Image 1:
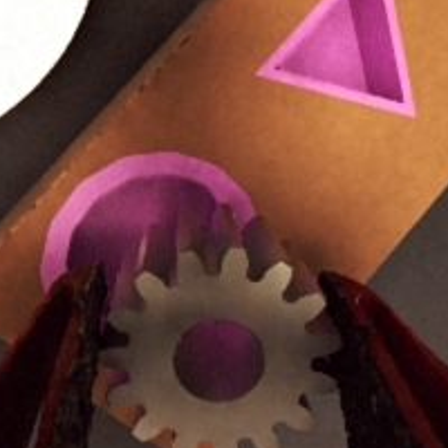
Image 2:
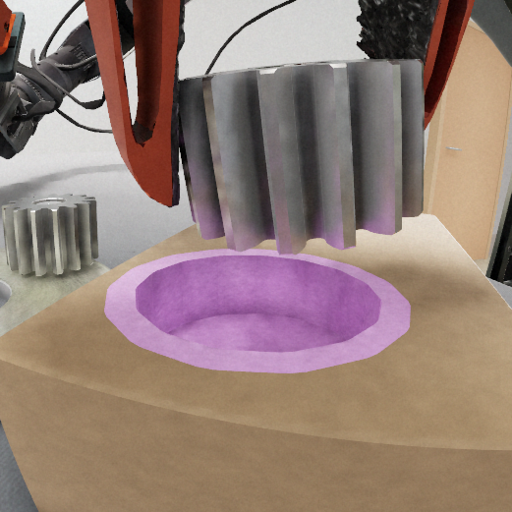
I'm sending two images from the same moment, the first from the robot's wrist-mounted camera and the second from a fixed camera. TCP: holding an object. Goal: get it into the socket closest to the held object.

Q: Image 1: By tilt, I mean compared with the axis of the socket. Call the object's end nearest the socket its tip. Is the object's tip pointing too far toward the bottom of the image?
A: No

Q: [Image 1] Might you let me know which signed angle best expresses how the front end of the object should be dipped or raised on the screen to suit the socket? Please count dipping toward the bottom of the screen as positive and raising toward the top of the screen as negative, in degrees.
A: +3°

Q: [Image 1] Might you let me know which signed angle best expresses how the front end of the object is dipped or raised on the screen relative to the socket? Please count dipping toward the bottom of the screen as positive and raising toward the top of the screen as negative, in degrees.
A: -3°

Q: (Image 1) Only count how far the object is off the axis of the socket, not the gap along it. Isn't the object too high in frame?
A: No

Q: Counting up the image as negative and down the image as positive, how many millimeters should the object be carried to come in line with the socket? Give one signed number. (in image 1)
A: -1.6 mm

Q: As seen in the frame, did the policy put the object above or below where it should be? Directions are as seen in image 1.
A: Below

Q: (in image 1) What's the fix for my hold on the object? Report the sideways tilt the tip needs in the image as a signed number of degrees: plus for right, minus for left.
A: -14°

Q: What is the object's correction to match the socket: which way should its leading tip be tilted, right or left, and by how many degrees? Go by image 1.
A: Left, 14 degrees

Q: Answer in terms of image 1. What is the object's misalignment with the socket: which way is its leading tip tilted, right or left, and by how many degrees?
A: Right, 14 degrees

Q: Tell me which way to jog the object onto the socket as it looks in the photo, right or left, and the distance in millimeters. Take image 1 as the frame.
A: Left, 8.5 millimeters

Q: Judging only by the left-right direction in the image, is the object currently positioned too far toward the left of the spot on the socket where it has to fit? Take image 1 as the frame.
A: No

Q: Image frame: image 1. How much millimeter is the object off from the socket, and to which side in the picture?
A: 8.5 mm to the right
